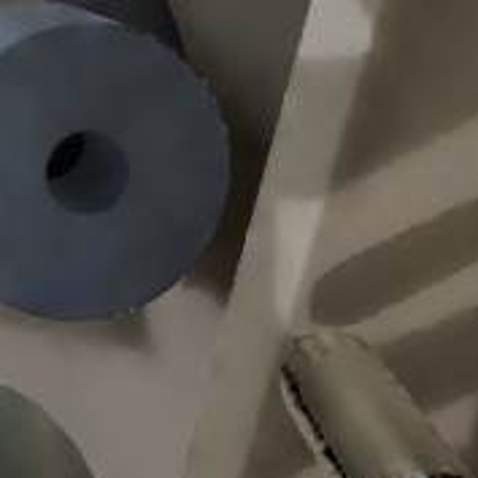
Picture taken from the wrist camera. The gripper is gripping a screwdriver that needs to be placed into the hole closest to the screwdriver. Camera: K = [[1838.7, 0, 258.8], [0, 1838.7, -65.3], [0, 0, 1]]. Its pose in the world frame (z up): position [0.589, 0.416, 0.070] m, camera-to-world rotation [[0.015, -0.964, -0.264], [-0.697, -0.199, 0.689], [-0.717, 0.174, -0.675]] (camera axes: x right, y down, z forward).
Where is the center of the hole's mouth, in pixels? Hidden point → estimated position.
[87, 172]
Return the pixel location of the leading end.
[303, 339]
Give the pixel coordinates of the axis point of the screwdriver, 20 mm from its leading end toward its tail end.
[353, 412]
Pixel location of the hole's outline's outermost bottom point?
[87, 215]
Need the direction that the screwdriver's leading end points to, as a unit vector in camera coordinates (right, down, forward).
[-0.19, -0.10, 0.98]
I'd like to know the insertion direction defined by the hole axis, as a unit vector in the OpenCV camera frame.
[-0.30, -0.04, 0.95]
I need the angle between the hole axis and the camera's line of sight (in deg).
15
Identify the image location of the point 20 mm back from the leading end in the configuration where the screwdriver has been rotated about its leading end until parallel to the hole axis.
[377, 397]
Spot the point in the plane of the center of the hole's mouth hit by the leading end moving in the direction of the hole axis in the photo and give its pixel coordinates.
[86, 172]
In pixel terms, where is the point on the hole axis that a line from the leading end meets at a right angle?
[305, 340]
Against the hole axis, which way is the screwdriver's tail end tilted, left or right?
left
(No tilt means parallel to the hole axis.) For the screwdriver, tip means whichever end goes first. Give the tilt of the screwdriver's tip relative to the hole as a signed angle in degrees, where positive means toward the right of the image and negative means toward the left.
+6°
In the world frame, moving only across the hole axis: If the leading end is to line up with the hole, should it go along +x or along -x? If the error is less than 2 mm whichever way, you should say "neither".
neither
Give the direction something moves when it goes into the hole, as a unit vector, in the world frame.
[-0.22, 0.87, -0.44]
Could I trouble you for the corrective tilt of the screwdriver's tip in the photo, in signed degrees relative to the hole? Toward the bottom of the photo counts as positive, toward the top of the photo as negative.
+3°
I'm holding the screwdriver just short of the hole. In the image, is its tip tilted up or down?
Up
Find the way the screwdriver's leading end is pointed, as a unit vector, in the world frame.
[-0.17, 0.83, -0.54]
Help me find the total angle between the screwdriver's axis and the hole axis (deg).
7
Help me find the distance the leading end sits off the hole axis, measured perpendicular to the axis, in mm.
0
